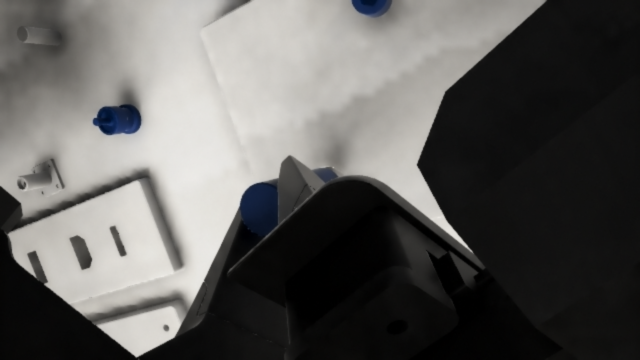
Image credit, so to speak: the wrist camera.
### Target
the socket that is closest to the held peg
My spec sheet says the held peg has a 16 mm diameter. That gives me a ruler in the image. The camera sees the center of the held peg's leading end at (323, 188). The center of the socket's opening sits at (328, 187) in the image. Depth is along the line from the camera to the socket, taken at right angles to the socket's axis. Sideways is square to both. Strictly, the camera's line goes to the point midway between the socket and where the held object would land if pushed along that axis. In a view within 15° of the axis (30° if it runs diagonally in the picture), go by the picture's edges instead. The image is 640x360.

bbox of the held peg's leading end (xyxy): [303, 167, 342, 208]
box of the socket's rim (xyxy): [309, 166, 348, 207]
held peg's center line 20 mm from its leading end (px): (302, 195)
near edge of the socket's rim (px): (345, 177)
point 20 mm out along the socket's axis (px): (310, 197)
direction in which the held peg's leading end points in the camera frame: [0.36, -0.11, 0.93]
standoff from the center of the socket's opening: 10 mm
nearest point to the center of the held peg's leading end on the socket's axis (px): (319, 192)
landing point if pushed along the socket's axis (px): (331, 183)

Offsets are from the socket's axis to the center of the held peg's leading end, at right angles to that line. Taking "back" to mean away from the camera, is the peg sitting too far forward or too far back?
too far forward

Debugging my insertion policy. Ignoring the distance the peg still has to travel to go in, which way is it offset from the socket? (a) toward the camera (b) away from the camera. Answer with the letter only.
a

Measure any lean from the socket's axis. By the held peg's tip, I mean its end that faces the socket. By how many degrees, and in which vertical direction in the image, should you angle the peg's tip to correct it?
4° up

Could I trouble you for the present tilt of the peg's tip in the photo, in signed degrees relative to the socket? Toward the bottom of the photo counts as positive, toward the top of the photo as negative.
+4°
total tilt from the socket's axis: 4°
